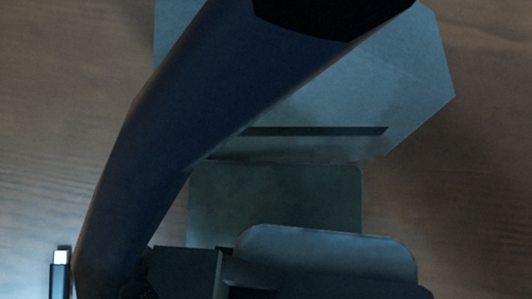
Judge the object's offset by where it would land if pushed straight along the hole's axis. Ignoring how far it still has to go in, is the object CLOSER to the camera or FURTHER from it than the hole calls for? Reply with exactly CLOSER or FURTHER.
FURTHER

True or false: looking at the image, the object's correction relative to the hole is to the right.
True

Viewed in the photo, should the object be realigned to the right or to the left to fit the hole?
Right

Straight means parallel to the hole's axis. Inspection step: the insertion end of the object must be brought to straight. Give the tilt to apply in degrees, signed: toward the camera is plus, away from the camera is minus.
-11°

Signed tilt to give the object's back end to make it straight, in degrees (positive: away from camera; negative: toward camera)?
-11°

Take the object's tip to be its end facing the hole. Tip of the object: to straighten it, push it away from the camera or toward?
Away

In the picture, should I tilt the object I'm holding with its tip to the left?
Yes
